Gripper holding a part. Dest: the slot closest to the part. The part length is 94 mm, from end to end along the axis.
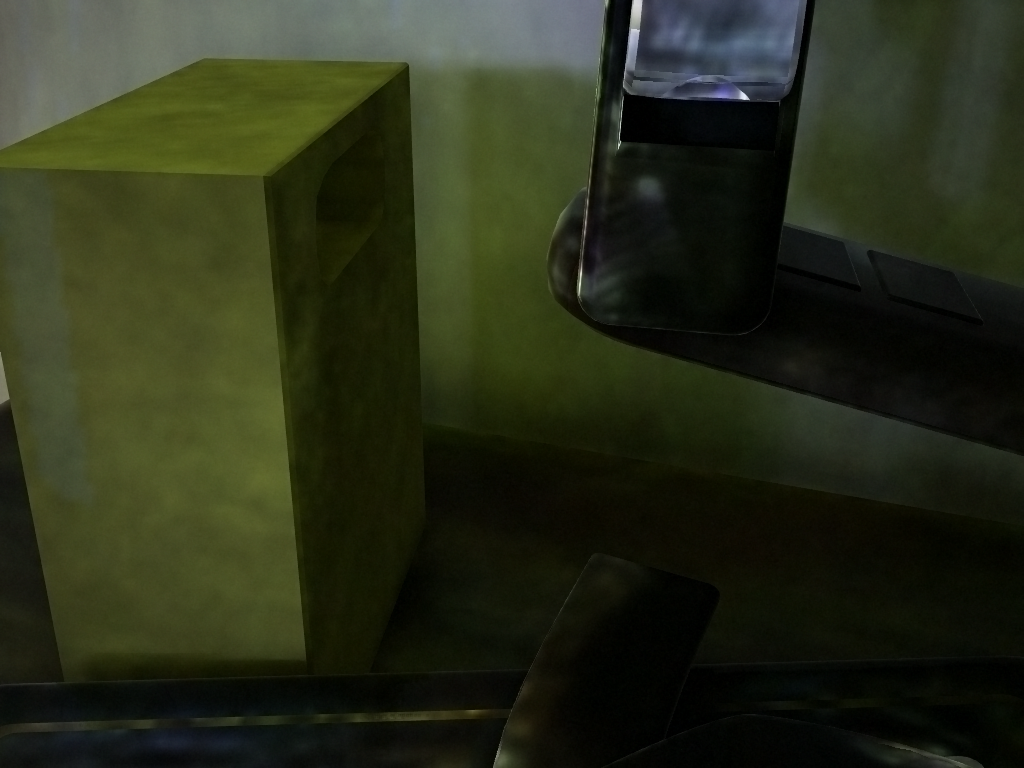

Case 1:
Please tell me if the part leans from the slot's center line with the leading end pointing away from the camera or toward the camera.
toward
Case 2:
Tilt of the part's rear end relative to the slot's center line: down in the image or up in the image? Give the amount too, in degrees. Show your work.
Leading end at (553, 234)
50 mm back along its center line: (925, 338)
If it were straight, that would be at (950, 249)
The difference has a component of 90.7 px down in the image
At about 7.88 px/mm, that's 90.7 / 7.88 = 11.5 mm
Its rear end leans asin(11.5 / 50) = 13° that way, so its leading end points up in the image
Answer: 13° down
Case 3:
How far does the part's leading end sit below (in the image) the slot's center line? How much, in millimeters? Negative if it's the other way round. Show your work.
Leading end at (553, 234), slot at (353, 200)
Gap along the axis ≈ 29.1 mm
Pushed straight in, it lands at (336, 226)
Its miss has a component of 26.9 px down in the image
Scale that way ≈ 7.38 px/mm
Offset = 26.9 / 7.38 = 3.6 mm
Answer: 3.6
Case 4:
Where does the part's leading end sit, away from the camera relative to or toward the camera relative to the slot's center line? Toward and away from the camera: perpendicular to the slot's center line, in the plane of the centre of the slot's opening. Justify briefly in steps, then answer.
Leading end at (553, 234), slot at (353, 200)
Gap along the axis ≈ 29.1 mm
Pushed straight in, it lands at (336, 226)
Its miss has a component of 17.3 px toward the camera
Scale that way ≈ 1.93 px/mm
Offset = 17.3 / 1.93 = 9.0 mm
Answer: toward
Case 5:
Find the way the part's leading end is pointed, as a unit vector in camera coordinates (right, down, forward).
[-0.96, -0.27, 0.02]
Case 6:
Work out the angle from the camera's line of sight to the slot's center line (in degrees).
75
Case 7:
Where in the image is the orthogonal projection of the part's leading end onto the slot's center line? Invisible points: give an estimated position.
(560, 207)
